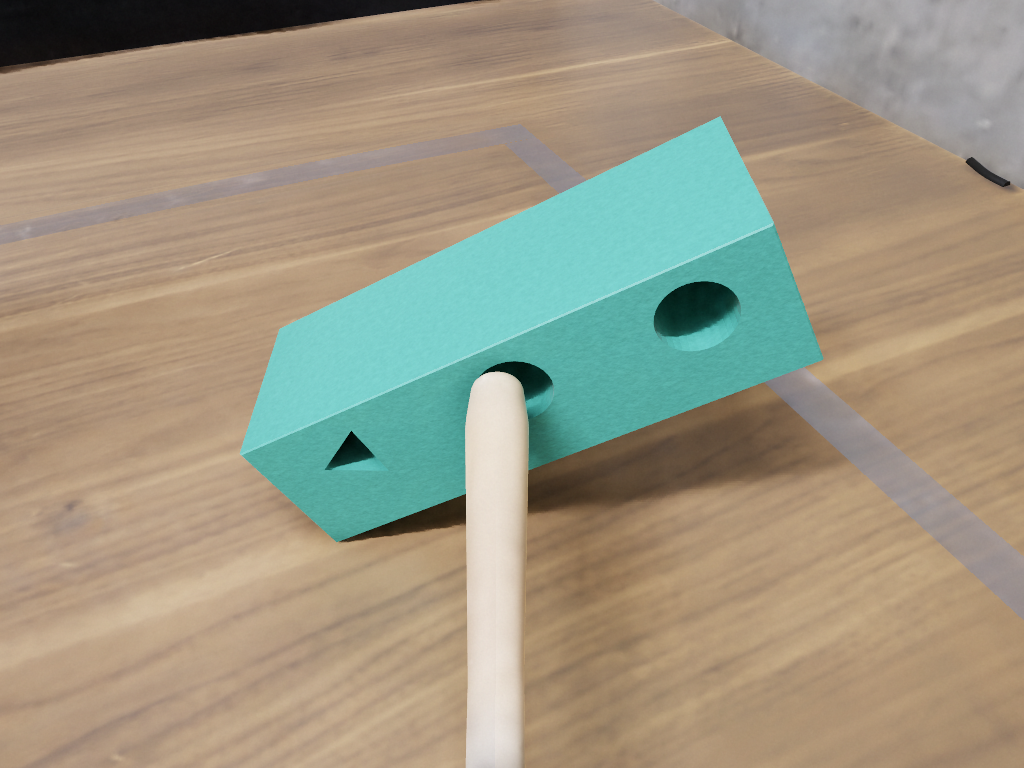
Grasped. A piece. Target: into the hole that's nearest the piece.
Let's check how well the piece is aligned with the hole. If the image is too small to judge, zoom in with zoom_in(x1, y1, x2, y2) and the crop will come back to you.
zoom_in(320, 340, 670, 690)
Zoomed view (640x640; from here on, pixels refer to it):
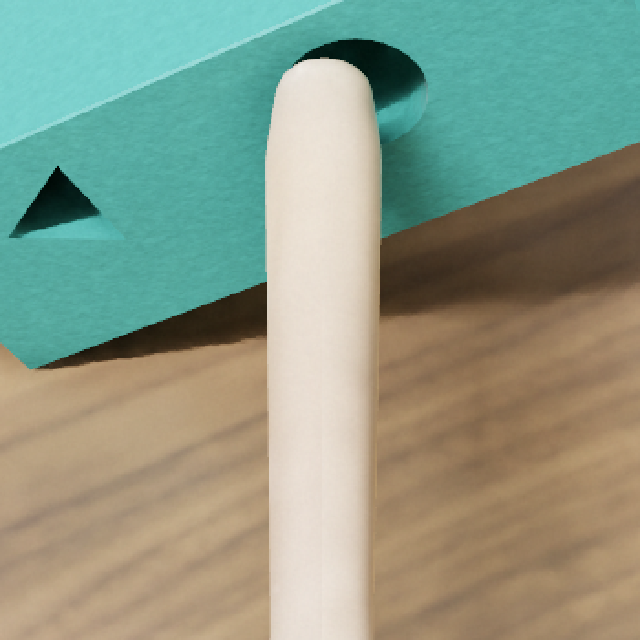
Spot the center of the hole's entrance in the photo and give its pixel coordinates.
[354, 95]
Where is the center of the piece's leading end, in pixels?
[324, 77]
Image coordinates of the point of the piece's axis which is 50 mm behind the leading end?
[322, 386]
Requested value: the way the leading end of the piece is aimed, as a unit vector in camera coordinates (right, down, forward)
[-0.01, -0.80, 0.60]
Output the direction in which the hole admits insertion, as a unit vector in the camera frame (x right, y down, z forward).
[-0.02, -0.66, 0.75]
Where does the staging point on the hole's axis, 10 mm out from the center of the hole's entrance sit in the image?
[356, 141]
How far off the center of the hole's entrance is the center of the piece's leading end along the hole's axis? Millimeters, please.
1.9 mm
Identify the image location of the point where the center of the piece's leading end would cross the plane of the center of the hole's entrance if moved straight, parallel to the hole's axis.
[324, 69]
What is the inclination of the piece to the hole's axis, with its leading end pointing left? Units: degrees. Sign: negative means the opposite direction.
-1
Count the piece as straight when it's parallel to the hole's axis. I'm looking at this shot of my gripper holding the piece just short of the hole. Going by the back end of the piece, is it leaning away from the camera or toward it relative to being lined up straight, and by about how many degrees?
Away from the camera, 12°
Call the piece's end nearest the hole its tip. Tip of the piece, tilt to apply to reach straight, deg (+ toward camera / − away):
-12°
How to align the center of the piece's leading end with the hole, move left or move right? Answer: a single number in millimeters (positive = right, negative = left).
4.5
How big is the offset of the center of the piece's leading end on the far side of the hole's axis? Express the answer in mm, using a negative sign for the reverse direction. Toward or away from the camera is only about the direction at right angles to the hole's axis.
-5.5
